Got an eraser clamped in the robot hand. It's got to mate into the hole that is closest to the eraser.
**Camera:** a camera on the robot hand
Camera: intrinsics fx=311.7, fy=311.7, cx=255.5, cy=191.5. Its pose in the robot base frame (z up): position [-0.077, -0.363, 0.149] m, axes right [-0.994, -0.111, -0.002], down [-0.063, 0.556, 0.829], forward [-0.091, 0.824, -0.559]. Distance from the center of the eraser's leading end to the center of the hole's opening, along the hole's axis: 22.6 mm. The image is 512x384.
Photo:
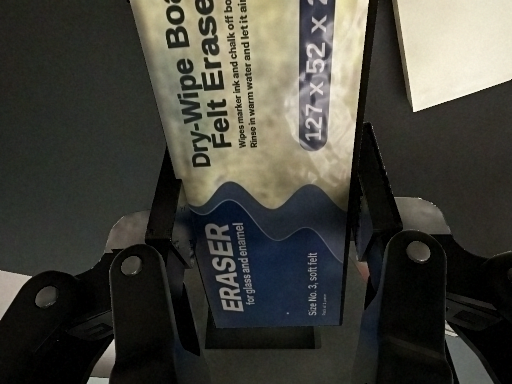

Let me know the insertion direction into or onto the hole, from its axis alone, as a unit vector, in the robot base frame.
[-0.10, 0.99, 0.00]
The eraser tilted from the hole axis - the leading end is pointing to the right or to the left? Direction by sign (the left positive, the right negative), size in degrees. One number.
-5
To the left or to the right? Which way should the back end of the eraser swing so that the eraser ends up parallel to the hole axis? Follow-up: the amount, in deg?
5° right
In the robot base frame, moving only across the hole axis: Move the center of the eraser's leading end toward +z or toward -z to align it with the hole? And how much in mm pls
0 mm
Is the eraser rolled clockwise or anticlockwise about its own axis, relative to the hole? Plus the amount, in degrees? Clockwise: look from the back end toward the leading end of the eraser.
1° clockwise
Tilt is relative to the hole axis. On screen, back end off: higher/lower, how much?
Higher, 22°
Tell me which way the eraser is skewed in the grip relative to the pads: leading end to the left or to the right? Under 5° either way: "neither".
neither
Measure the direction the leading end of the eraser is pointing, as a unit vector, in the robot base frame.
[-0.18, 0.91, 0.37]
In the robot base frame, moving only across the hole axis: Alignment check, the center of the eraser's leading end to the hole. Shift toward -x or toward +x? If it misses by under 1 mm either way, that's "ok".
+x
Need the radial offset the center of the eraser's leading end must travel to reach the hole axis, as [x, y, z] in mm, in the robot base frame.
[6.7, 0.7, 0.1]
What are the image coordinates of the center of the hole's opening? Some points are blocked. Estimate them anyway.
(260,309)
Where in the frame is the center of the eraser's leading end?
(277,297)
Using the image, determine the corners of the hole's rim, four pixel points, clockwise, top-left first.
(206,274), (314,275), (322,349), (199,349)
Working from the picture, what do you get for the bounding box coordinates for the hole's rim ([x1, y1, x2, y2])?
[199, 274, 322, 349]
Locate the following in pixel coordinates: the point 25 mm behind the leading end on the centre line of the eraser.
(274,257)
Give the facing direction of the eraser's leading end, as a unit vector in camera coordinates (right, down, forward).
[0.08, 0.83, 0.56]
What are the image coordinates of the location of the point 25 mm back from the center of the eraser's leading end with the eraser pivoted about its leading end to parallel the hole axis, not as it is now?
(281,278)
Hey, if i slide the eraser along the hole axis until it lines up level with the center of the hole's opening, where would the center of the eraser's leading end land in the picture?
(274,309)
